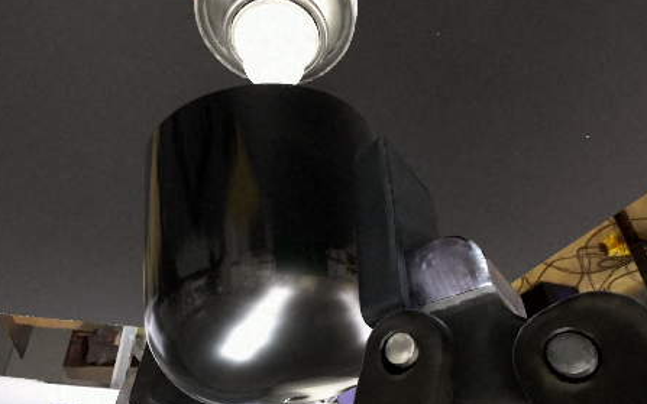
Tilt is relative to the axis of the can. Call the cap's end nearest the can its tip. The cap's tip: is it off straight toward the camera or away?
Toward, by 3.6°.
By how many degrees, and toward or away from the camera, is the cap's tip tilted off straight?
3.6 degrees, toward the camera.
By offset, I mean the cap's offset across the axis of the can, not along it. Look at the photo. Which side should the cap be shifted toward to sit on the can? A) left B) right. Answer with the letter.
B
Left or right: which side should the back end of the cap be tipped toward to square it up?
Left
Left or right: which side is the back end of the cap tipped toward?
Right
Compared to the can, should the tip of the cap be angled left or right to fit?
Right.
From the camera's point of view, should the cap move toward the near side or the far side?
Toward the far side.
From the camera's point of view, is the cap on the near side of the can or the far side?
The near side.
